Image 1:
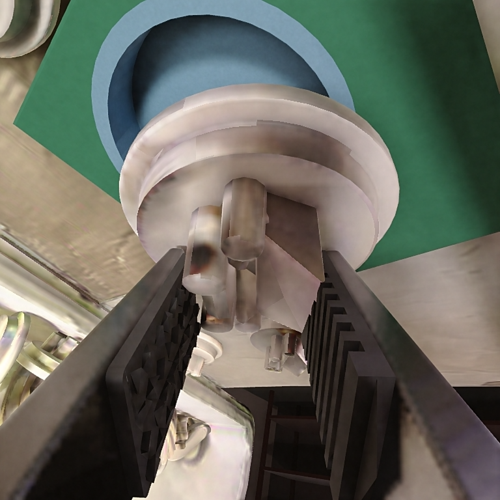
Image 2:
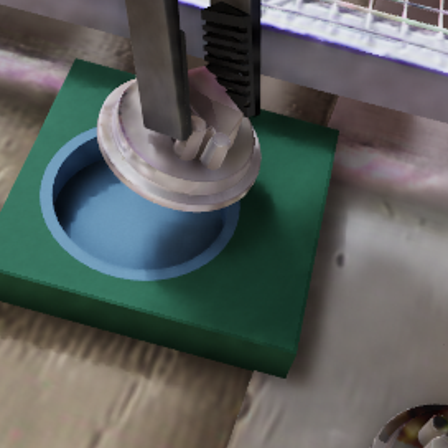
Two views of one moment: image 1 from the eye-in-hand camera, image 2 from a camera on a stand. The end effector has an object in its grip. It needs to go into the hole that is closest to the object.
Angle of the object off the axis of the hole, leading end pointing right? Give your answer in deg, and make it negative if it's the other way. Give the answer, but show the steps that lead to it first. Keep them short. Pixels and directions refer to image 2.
Leading end at (179, 144)
20 mm back along its center line: (193, 111)
If it were straight, that would be at (184, 110)
The difference has a component of 8.7 px right
At about 2.61 px/mm, that's 8.7 / 2.61 = 3.3 mm
Its rear end leans asin(3.3 / 20) = 9° that way, so its leading end points left
=> -9

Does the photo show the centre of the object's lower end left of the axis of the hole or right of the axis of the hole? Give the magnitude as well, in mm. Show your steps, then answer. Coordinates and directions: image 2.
Leading end at (179, 144), hole at (141, 195)
Gap along the axis ≈ 23.4 mm
Pushed straight in, it lands at (172, 180)
Its miss has a component of 28.3 px right
Scale that way ≈ 2.4 px/mm
Offset = 28.3 / 2.4 = 11.8 mm
=> right, 11.8 mm

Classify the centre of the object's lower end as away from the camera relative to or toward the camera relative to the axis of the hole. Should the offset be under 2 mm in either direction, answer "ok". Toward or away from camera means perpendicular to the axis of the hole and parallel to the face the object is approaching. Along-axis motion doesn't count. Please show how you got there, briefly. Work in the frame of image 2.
Image 2: leading end at (179, 144), hole at (141, 195)
Image 1: leading end at (257, 210), hole at (221, 155)
Let g be the gap along the axis, d the offset away from image 2's camera, and s the offset to the right in image 2
s ≈ 11.8 mm
In image 2 it looks 22.2 mm out along the axis: 0.61 g + 0.79 d - 0.02 s = 22.2
In image 1 it looks 8.8 mm out along the axis: 0.6 g - 0.77 d + 0.23 s = 8.8
Solving: g = 23.4 mm, d = 10.3 mm
=> away

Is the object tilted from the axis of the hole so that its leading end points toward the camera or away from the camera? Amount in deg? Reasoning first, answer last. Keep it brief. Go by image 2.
Leading end at (179, 144)
20 mm back along its center line: (193, 111)
If it were straight, that would be at (184, 110)
The difference has a component of 0.9 px away from the camera
At about 1.9 px/mm, that's 0.9 / 1.9 = 0.5 mm
Its rear end leans asin(0.5 / 20) = 1° that way, so its leading end points toward the camera
=> toward, 1°
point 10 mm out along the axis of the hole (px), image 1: (213, 174)
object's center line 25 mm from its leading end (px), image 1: (254, 297)
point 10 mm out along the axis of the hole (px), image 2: (143, 180)
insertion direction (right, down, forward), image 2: [-0.16, 0.60, 0.78]
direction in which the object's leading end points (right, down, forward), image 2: [-0.32, 0.59, 0.74]
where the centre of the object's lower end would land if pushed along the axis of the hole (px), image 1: (269, 159)

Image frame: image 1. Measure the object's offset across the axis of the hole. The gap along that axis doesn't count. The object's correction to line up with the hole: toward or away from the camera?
Away

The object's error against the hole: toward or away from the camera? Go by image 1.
Toward
